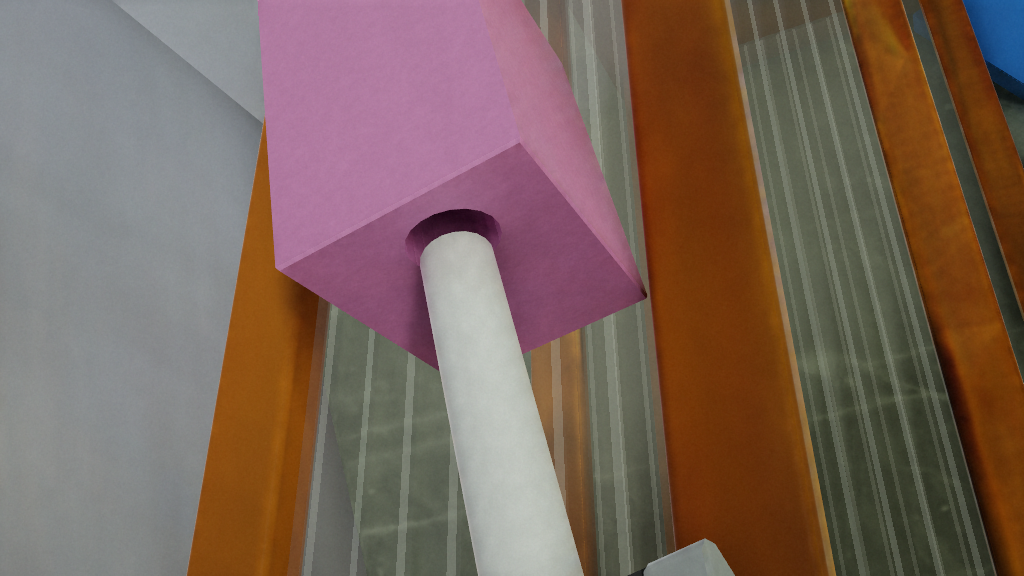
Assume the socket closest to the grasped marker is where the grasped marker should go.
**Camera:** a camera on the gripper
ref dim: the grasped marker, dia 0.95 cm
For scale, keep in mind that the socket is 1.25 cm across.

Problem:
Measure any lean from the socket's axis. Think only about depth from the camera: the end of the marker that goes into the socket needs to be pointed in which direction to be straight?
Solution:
Toward the camera
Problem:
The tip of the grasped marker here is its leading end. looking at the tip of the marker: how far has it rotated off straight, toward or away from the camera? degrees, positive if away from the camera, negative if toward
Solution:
+9°
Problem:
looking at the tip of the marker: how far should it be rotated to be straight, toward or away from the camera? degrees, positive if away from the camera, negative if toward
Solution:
-9°
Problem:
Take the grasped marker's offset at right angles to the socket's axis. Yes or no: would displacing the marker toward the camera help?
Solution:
Yes
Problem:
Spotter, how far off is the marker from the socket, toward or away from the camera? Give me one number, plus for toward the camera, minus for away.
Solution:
-1.6 mm
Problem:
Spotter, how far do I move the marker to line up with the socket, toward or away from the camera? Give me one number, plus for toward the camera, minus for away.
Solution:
+1.6 mm
